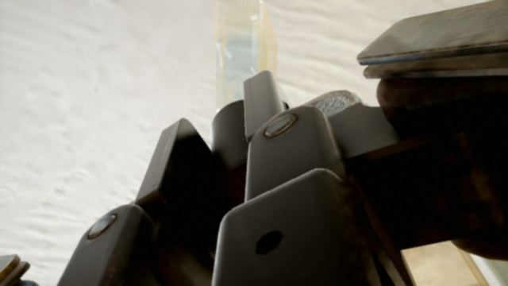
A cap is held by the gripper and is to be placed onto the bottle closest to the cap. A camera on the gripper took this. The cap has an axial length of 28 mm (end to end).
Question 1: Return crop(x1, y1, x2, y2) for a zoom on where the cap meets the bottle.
crop(170, 40, 320, 190)
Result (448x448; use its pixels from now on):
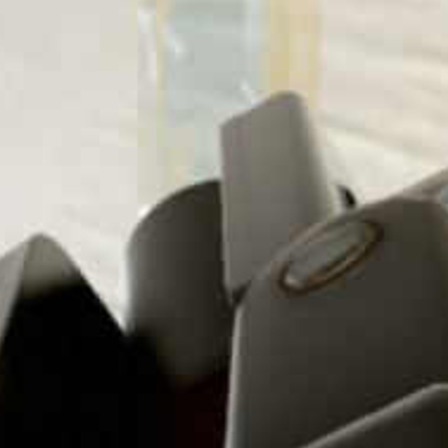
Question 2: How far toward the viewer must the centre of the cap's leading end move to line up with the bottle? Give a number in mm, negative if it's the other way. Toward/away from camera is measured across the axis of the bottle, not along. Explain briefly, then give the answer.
Leading end at (228,274), bottle at (236,203)
Gap along the axis ≈ 19.5 mm
Pushed straight on, it lands at (216,176)
Its miss has a component of 29.5 px toward the viewer
Scale that way ≈ 8.76 px/mm
Offset = 29.5 / 8.76 = 3.4 mm
So: -3.4
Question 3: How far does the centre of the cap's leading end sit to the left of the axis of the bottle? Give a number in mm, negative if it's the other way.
1.7
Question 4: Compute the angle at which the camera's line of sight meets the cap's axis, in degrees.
31 degrees
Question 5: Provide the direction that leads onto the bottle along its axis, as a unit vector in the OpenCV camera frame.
[-0.08, -0.53, 0.84]
